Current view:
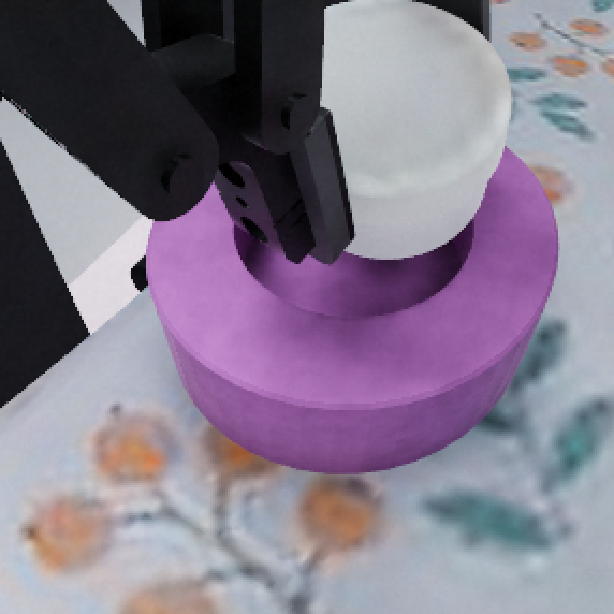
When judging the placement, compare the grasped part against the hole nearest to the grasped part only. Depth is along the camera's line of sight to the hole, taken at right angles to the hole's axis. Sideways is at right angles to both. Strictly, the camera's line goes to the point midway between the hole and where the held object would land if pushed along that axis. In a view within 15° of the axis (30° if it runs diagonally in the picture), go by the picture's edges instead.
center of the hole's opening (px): [352, 215]
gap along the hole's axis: 7 mm
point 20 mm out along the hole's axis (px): [351, 146]

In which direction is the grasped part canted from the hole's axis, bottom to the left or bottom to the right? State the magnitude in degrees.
right, 1.2 degrees
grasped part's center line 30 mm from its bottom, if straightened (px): [381, 52]
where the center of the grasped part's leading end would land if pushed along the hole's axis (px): [382, 188]
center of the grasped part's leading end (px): [383, 166]

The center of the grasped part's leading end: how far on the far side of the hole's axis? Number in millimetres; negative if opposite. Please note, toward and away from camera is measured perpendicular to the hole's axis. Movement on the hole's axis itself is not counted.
10

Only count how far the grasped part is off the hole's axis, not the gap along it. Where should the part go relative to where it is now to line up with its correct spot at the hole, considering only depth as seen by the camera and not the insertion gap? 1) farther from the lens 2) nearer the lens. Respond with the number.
2

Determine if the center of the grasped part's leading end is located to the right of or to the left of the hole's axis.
right

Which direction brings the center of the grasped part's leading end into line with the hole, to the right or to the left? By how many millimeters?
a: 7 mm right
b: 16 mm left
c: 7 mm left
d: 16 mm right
c

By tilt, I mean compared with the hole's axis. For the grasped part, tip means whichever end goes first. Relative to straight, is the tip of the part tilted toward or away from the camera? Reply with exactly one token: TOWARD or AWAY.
AWAY

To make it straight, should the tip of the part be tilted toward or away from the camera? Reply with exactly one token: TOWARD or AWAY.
TOWARD
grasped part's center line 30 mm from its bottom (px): [380, 74]
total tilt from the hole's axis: 14.8 degrees
